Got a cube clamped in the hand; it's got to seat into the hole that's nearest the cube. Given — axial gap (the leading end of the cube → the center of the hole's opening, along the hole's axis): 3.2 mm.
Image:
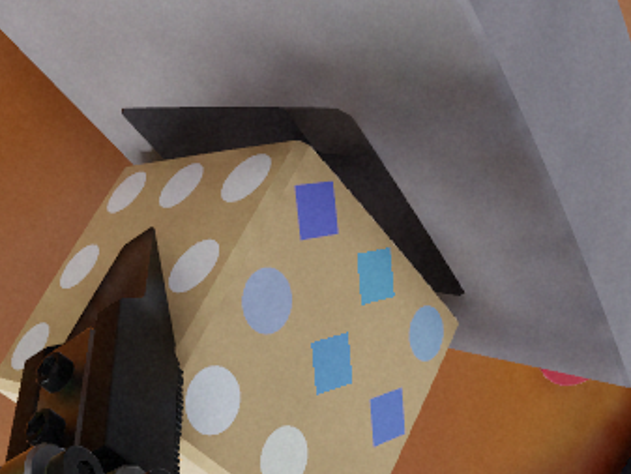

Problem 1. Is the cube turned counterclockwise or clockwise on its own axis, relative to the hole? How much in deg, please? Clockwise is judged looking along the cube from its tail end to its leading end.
Counterclockwise, 10°
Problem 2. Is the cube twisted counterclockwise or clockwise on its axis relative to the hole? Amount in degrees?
Counterclockwise, 10°
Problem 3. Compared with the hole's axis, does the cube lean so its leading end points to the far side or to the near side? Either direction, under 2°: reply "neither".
Far side
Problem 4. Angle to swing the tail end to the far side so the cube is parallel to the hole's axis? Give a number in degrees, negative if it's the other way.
3
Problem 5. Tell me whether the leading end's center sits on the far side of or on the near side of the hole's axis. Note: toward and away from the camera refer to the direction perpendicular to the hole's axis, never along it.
Far side
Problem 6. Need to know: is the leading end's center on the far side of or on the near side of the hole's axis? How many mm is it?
Far side, 8.6 mm
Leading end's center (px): (291, 237)
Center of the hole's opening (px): (293, 200)
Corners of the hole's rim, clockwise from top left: (115, 108), (346, 108), (468, 297), (258, 262)
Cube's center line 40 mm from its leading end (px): (194, 413)
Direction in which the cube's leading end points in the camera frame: [0.45, -0.84, 0.30]
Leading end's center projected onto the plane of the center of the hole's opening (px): (298, 223)
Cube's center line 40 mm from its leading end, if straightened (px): (197, 417)
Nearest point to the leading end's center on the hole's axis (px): (286, 214)
